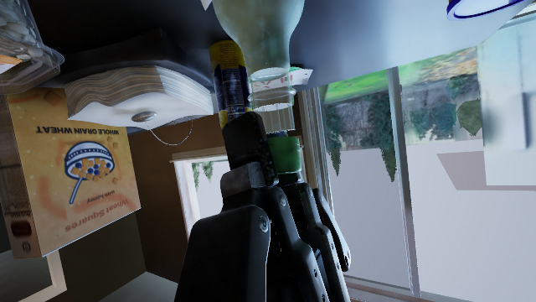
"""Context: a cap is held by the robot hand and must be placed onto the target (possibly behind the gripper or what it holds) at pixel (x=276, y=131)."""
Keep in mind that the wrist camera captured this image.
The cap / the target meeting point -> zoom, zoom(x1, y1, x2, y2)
zoom(230, 100, 330, 200)
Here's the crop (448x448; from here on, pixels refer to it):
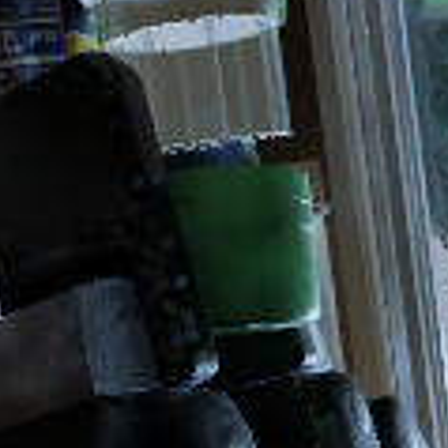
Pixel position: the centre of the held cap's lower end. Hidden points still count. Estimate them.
(201, 189)
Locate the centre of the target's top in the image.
(208, 144)
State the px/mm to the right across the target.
8.2
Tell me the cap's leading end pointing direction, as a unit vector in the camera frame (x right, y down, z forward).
[-0.09, -0.98, 0.15]
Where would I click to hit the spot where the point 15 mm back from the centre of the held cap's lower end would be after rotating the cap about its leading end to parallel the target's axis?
(217, 311)
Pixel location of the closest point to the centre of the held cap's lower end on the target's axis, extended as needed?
(214, 187)
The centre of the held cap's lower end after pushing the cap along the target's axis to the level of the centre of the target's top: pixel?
(195, 146)
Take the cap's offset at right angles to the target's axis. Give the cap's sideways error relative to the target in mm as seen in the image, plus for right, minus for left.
-2 mm
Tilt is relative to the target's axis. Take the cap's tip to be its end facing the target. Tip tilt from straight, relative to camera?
12° away from the camera.
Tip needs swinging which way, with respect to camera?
Toward the camera.
